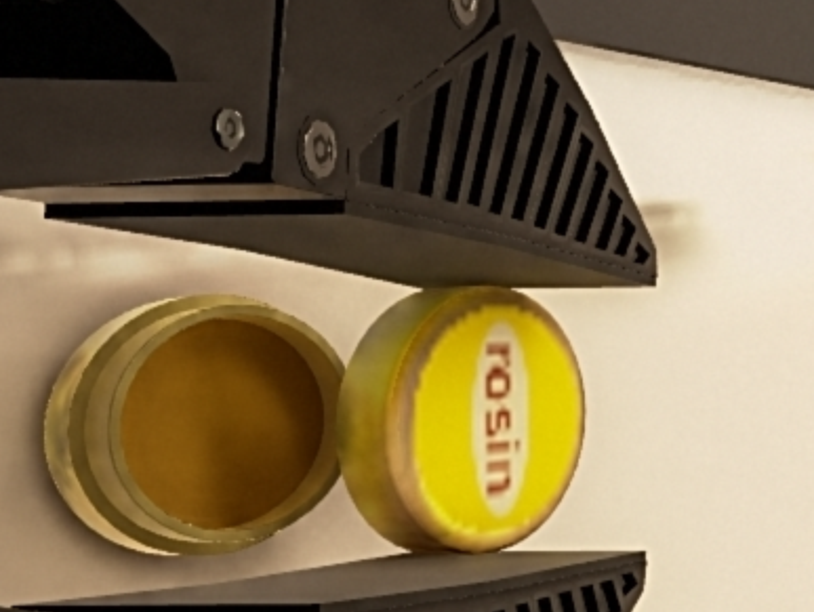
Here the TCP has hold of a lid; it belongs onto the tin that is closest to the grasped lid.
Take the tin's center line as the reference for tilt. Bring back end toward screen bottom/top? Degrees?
Toward screen top, 2°
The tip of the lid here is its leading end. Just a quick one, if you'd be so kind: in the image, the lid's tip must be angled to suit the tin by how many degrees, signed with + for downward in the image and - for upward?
+2°
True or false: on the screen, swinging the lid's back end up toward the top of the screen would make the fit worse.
False
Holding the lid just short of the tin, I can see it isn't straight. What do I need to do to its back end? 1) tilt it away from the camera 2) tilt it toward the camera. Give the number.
2
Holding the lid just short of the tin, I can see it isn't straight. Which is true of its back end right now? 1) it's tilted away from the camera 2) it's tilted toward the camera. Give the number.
1
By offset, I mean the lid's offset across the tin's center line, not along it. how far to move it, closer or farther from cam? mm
closer, 14.4 mm
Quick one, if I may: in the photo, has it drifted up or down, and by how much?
Down, 1.0 mm
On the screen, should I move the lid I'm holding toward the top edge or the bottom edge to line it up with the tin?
top
